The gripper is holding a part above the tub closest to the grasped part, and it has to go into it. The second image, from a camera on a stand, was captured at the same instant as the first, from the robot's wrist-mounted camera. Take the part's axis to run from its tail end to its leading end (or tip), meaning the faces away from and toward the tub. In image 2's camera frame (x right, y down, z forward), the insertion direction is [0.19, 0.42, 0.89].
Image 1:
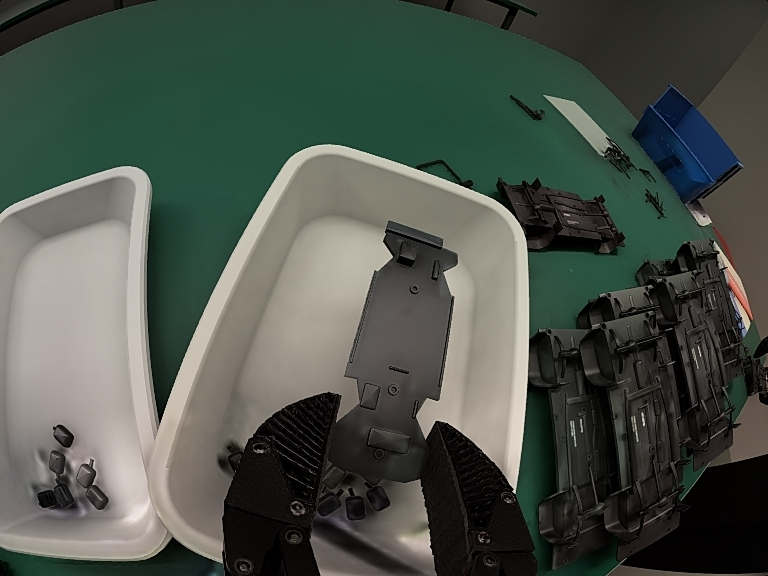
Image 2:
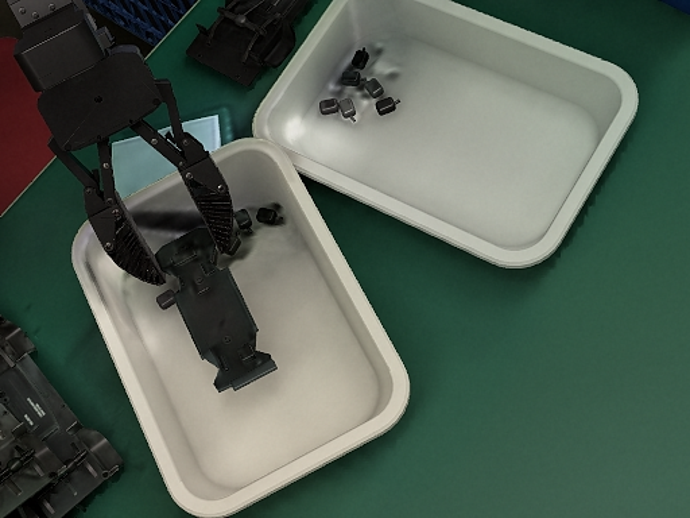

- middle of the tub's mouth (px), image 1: (382, 334)
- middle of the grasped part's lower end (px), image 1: (402, 341)
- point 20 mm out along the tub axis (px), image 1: (392, 320)
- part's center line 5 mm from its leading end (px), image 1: (405, 338)
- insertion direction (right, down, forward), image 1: [-0.24, 0.45, 0.86]
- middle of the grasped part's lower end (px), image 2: (213, 309)
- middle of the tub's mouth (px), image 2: (230, 313)
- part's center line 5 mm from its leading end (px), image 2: (211, 306)
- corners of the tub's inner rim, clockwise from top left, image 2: (73, 235), (262, 136), (407, 401), (194, 515)
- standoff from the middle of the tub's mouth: 8.9 mm
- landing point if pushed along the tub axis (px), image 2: (217, 314)
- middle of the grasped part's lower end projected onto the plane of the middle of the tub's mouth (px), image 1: (397, 346)
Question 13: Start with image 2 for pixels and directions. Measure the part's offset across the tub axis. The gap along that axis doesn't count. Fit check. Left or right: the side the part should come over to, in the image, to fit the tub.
Right
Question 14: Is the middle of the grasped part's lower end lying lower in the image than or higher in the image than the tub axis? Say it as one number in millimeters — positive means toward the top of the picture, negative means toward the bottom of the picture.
-0.1
